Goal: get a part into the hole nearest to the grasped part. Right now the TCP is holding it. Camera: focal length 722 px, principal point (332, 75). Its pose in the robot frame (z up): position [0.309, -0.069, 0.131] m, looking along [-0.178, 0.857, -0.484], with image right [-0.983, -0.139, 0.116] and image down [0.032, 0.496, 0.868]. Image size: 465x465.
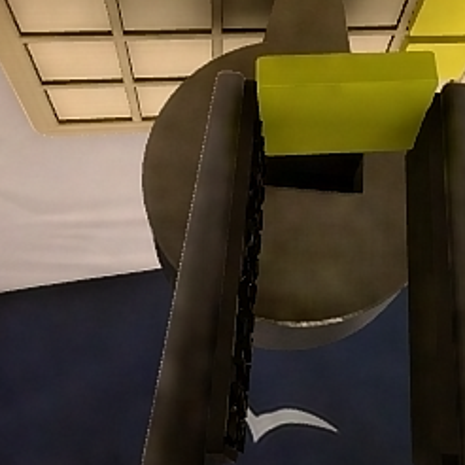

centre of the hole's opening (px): (298, 167)
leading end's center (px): (338, 139)
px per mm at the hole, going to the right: 4.3
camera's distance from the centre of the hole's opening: 16.9 cm
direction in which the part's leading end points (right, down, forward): [-0.05, 0.47, 0.88]
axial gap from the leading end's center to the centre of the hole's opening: 46.6 mm
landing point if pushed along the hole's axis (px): (307, 227)

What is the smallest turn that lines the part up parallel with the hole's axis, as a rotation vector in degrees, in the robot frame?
[1, 0, -6]

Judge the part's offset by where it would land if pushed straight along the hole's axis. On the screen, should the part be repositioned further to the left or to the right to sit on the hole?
It should be repositioned further to the left.

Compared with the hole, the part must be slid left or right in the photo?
Left

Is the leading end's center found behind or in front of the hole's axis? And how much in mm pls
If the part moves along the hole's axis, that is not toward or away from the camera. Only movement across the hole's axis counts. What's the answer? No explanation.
13.3 mm in front

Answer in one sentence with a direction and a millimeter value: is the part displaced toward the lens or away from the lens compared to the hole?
It is displaced 13.3 mm toward the lens.

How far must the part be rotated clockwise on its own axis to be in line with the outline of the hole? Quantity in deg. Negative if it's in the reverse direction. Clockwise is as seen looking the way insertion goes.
6

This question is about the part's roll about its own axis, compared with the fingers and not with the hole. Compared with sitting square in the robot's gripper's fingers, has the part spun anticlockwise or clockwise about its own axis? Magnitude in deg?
6 degrees anticlockwise

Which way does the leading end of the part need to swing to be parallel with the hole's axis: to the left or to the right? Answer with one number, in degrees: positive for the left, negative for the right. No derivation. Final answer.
5

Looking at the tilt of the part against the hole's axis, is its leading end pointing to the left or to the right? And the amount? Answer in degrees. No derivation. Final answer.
5 degrees right

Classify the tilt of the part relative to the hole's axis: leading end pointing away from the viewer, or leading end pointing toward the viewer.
away

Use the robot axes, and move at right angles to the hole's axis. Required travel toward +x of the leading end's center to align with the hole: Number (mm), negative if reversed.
0.6

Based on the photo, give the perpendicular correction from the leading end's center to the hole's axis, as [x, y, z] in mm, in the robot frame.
[0.6, 0.0, -14.5]
